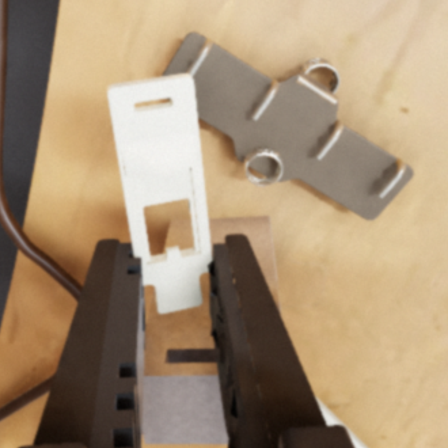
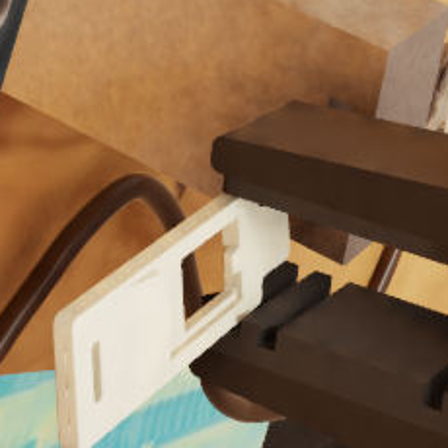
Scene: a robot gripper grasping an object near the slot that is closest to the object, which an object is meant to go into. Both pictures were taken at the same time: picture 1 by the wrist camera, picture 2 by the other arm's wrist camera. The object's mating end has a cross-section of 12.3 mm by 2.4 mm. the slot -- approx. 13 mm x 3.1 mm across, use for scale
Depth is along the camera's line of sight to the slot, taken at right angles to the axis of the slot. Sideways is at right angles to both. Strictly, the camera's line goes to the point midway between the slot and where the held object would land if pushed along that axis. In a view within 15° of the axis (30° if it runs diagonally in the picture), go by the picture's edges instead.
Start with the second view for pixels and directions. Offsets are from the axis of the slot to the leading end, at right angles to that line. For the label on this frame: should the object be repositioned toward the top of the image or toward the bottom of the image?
Top
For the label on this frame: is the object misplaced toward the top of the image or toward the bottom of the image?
Bottom
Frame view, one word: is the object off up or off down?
down
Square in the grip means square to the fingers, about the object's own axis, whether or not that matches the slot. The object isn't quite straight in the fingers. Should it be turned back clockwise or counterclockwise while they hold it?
It should be turned back clockwise, 7 degrees.
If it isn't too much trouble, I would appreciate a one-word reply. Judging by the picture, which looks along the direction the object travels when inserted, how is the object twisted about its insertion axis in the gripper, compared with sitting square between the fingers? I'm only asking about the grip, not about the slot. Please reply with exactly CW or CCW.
CCW
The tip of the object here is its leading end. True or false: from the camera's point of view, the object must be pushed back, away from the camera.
False
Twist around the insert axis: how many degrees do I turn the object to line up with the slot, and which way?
16°, clockwise
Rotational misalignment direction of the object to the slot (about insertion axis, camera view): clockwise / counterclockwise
counterclockwise
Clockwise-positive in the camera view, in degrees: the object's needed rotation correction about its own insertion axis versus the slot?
16°
